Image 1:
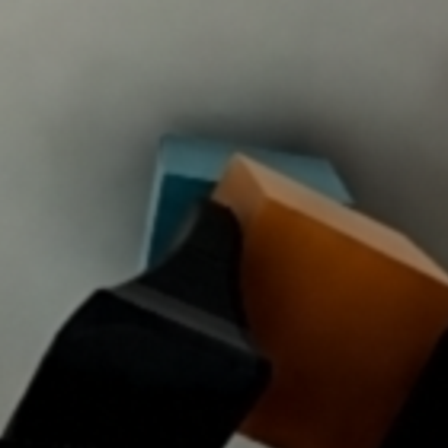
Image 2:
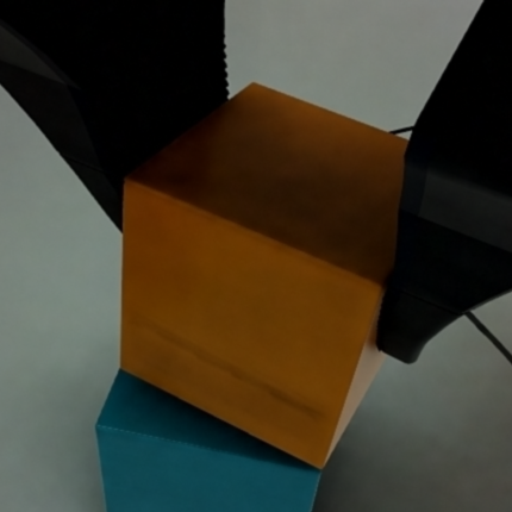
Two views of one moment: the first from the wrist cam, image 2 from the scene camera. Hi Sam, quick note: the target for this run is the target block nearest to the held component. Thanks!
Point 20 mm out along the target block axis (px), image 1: [248, 316]
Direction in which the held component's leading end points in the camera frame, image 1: [-0.12, -0.27, 0.96]
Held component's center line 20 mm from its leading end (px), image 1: [293, 309]
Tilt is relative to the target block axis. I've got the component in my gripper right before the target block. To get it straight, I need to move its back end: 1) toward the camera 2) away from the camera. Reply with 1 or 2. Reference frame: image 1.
2
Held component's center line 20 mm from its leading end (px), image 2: [285, 268]
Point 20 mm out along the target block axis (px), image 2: [236, 288]
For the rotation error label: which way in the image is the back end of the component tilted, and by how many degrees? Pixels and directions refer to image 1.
Right, 4°
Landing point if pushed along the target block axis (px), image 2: [266, 361]
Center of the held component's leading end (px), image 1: [275, 278]
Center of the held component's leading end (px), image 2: [267, 350]
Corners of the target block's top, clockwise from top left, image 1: [162, 171], [358, 206], [315, 382], [128, 353]
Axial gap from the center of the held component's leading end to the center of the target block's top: 0.31 cm
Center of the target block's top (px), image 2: [230, 365]
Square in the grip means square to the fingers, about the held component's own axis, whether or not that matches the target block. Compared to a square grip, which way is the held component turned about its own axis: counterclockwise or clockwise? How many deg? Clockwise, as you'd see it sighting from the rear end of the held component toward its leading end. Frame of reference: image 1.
Clockwise, 1°
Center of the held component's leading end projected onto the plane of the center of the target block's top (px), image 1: [274, 273]
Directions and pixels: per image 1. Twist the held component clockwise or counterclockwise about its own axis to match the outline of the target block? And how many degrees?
Counterclockwise, 17°
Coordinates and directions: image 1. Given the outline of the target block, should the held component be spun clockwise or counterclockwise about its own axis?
Counterclockwise
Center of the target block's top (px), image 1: [241, 280]
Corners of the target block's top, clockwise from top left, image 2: [156, 276], [347, 312], [322, 474], [92, 427]
